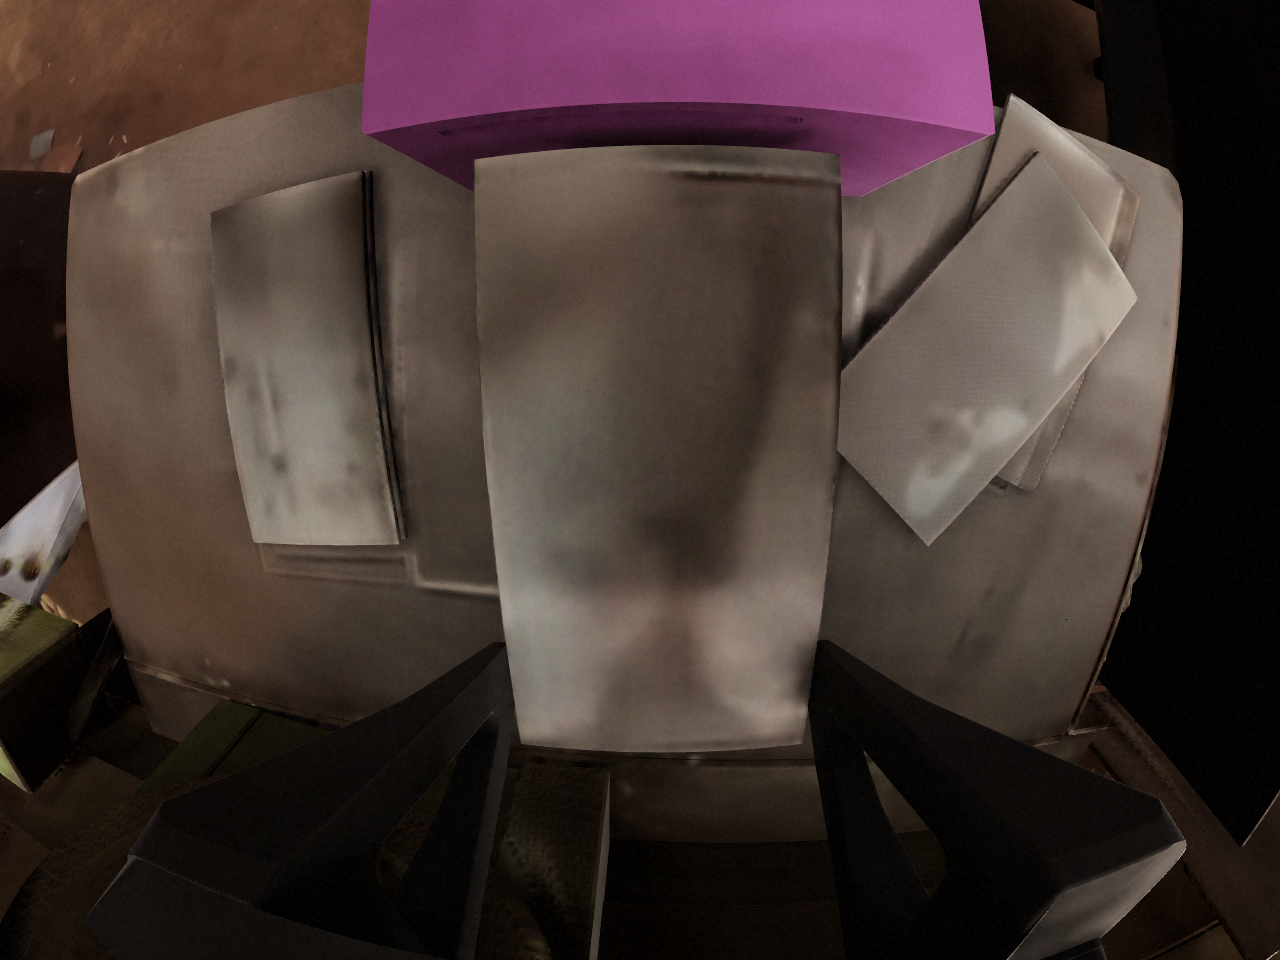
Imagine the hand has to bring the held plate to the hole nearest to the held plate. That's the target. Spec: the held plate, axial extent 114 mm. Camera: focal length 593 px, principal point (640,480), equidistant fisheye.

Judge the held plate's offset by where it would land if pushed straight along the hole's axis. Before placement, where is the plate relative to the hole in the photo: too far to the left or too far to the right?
It's too far to the right.
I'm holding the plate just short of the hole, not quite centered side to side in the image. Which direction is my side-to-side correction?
Leftward.
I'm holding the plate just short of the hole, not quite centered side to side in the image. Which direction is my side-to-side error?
Rightward.
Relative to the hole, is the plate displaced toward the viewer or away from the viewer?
Toward the viewer
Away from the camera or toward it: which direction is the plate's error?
Toward the camera.
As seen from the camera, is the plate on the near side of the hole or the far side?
near
